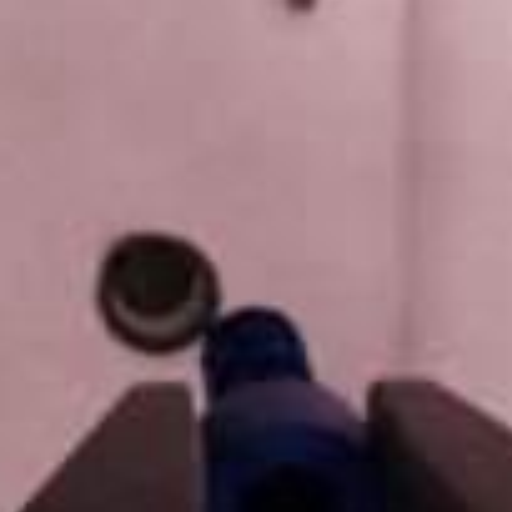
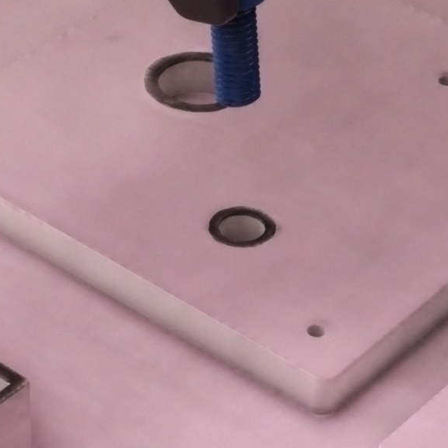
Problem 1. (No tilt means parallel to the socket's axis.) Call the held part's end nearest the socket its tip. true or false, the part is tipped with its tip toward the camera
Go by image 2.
true
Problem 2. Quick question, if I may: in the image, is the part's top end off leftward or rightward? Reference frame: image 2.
It is off 6° leftward.
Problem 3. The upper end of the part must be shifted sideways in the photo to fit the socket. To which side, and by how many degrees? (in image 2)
Right, 6°
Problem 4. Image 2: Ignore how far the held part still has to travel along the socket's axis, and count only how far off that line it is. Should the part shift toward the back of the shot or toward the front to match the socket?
Toward the back
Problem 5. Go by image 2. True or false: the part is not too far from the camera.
True
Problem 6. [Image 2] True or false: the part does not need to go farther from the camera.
False
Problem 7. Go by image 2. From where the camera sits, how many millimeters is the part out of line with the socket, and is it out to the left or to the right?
2 mm, to the left
